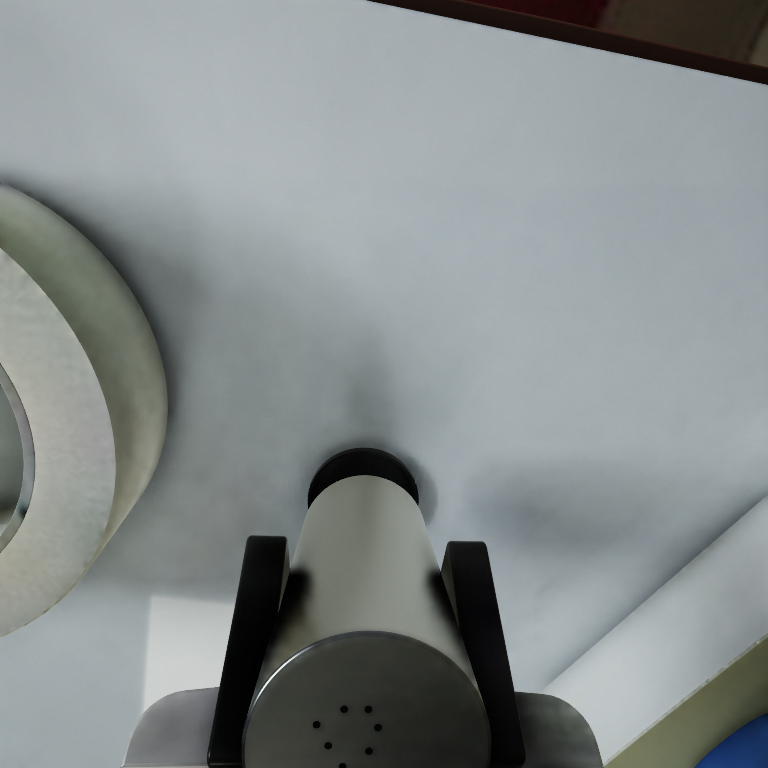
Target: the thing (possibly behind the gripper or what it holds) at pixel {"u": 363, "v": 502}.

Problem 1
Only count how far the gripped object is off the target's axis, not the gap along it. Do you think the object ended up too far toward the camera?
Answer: Yes
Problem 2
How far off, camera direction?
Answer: 2.9 mm too close to the camera.
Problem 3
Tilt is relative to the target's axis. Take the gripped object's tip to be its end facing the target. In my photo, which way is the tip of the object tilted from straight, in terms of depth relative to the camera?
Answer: Away from the camera
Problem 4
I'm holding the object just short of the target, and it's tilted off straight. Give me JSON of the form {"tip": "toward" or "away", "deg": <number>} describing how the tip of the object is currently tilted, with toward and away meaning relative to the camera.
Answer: {"tip": "away", "deg": 12}
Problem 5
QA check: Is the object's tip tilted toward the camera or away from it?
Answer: The tip is tilted 12° away from the camera.
